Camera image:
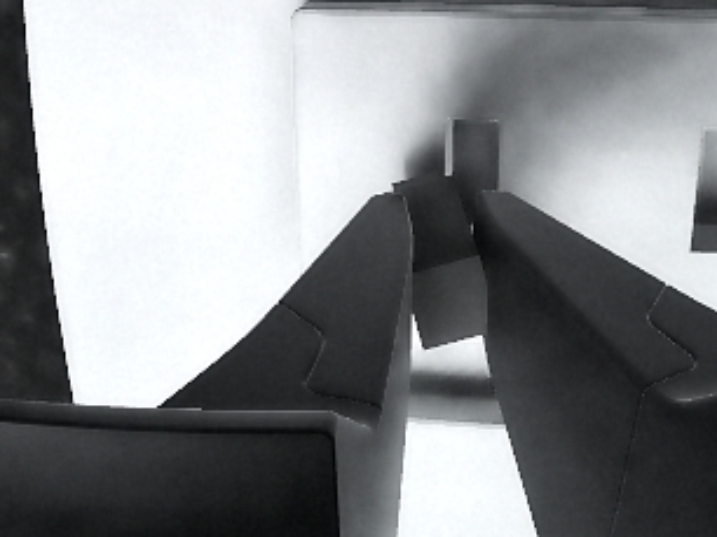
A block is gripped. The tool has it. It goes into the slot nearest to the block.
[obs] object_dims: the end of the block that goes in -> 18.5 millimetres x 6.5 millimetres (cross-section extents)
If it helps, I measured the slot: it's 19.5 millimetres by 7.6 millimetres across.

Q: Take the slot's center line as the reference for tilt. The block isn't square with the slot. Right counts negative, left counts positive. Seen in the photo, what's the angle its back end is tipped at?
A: -11°
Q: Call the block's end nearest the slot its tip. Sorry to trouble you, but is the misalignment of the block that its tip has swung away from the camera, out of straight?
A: Yes
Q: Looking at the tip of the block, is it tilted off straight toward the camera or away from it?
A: Away
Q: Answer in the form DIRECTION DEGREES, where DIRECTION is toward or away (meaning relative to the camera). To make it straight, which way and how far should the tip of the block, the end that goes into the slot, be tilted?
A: toward 9
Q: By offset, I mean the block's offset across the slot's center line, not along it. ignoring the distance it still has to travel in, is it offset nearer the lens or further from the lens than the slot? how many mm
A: further from the lens, 8.4 mm
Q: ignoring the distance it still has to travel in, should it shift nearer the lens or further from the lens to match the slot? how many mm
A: nearer the lens, 8.4 mm
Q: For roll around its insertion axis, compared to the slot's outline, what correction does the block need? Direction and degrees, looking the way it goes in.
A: Clockwise 15°
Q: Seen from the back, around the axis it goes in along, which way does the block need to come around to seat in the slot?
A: Clockwise
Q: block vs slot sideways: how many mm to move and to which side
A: 3.4 mm, right
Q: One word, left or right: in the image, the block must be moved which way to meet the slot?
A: right
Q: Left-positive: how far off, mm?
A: 3.4 mm
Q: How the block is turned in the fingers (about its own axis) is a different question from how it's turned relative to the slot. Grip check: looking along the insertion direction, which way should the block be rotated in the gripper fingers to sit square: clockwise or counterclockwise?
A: Clockwise
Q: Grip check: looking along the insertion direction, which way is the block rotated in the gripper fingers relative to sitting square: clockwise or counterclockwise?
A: Counterclockwise
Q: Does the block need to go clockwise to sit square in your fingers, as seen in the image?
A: Yes
